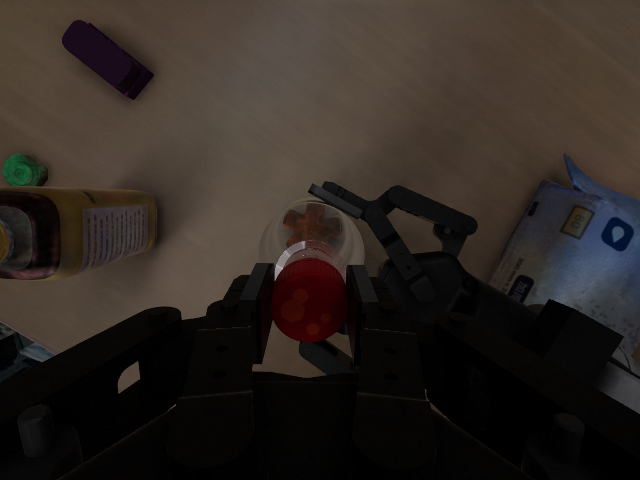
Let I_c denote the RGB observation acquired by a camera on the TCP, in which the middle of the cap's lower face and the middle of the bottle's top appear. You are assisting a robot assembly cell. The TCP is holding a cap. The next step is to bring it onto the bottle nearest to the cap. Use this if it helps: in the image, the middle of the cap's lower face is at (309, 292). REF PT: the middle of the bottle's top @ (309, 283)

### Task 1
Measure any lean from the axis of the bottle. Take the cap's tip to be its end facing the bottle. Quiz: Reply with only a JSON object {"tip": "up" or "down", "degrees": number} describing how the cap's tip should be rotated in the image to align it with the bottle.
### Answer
{"tip": "down", "degrees": 10}

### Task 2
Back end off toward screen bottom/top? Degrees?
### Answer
Toward screen bottom, 10°

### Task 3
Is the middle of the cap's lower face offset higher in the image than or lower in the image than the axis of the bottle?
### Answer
Lower

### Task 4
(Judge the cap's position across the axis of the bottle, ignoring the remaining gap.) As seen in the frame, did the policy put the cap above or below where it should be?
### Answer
Below
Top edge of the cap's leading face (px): (309, 257)
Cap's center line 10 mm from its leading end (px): (309, 302)
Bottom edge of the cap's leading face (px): (309, 325)
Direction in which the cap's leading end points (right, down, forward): [-0.02, -0.28, 0.96]

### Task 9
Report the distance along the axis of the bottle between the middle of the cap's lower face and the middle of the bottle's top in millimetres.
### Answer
Unclear when looking along the axis: probably 0 to 12 mm. A look from the side would help.
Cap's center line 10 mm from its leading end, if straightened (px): (309, 298)
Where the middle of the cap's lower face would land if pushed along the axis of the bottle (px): (309, 288)
